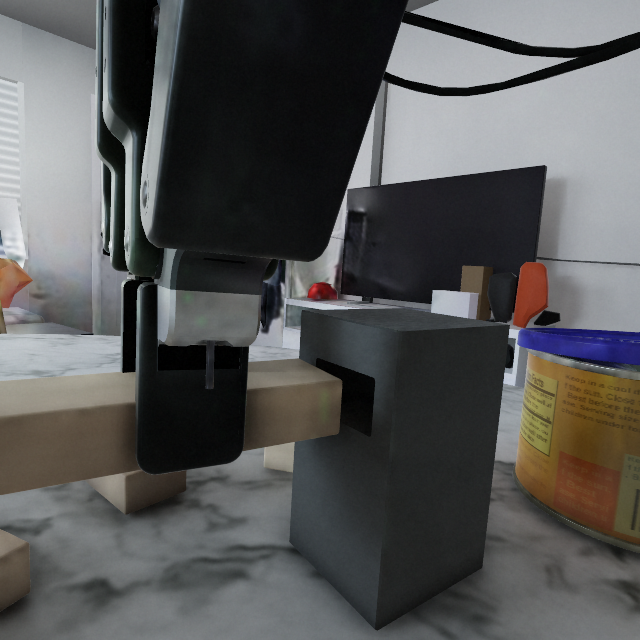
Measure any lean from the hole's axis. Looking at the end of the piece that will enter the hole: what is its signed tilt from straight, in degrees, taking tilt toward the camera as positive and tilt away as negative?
5.6°

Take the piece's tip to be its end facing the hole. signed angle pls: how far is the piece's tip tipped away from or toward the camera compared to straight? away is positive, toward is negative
-5.6°

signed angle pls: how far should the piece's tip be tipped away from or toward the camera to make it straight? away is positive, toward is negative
+5.6°

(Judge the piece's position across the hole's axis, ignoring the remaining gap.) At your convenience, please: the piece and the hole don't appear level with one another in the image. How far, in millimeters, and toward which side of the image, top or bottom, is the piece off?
Toward the top, 1.4 mm

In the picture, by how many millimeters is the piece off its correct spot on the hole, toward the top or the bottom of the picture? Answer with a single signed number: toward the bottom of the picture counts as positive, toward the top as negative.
-1.4 mm

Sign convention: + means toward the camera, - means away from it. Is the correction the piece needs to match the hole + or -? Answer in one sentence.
The correction is +.
